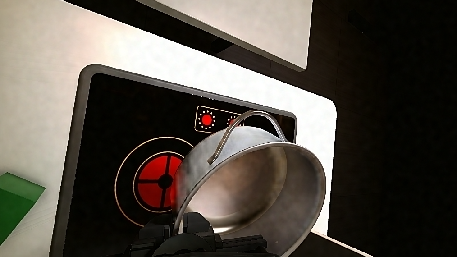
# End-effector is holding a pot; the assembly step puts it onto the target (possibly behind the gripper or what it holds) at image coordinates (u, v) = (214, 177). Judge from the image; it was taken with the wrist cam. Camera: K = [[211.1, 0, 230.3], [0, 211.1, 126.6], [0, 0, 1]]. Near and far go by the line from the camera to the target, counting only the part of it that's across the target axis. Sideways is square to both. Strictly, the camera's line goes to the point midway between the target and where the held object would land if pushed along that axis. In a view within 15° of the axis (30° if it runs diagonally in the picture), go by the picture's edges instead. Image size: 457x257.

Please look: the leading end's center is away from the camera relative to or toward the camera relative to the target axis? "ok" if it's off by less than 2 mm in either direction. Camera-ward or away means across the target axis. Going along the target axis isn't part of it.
Toward
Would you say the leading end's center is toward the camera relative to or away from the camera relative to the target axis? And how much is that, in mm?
Toward, 15.9 mm
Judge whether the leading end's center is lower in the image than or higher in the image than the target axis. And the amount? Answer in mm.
Higher, 4.3 mm
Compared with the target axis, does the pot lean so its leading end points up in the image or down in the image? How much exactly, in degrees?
Up, 22.2°
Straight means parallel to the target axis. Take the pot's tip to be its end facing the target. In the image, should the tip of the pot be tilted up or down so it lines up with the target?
down
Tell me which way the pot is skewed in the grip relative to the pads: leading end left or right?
Left
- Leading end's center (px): [230, 179]
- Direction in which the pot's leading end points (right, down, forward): [-0.38, -0.35, 0.86]
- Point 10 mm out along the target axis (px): [219, 179]
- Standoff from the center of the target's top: 52.7 mm
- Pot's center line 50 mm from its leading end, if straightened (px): [269, 193]
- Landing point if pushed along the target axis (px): [204, 169]
